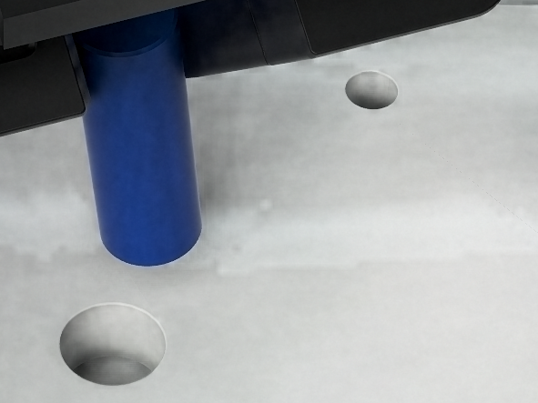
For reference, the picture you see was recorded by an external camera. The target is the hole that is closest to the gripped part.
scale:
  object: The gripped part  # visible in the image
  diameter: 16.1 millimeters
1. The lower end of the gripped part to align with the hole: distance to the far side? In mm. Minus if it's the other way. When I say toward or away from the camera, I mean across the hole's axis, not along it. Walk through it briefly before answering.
Bottom at (151, 228), hole at (112, 343)
Gap along the axis ≈ 21.6 mm
Pushed straight in, it lands at (148, 316)
Its miss has a component of 27.7 px to the far side
Scale that way ≈ 4.76 px/mm
Offset = 27.7 / 4.76 = 5.8 mm
Final answer: -5.8
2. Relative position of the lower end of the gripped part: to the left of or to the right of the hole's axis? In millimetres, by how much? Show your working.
Bottom at (151, 228), hole at (112, 343)
Gap along the axis ≈ 21.6 mm
Pushed straight in, it lands at (148, 316)
Its miss has a component of 35.0 px right
Scale that way ≈ 6.2 px/mm
Offset = 35.0 / 6.2 = 5.6 mm
Final answer: 5.6 mm right
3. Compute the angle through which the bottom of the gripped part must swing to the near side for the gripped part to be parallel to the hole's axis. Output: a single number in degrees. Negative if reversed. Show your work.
If it were straight, the gripped part would be seen about 41° from end-on
It's seen about 40° from end-on
Its tail end leans 41 - 40 = 1° to the near side, so its bottom points to the far side
Final answer: 1
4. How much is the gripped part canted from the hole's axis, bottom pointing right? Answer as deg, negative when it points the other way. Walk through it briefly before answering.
Bottom at (151, 228)
30 mm back along its center line: (134, 101)
If it were straight, that would be at (155, 96)
The difference has a component of 20.9 px left
At about 6.68 px/mm, that's 20.9 / 6.68 = 3.1 mm
Its tail end leans asin(3.1 / 30) = 6° that way, so its bottom points right
Final answer: 6
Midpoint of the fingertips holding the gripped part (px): (114, 68)
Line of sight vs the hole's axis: 39°
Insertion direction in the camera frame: [-0.09, 0.66, 0.74]
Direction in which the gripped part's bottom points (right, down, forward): [0.02, 0.64, 0.77]
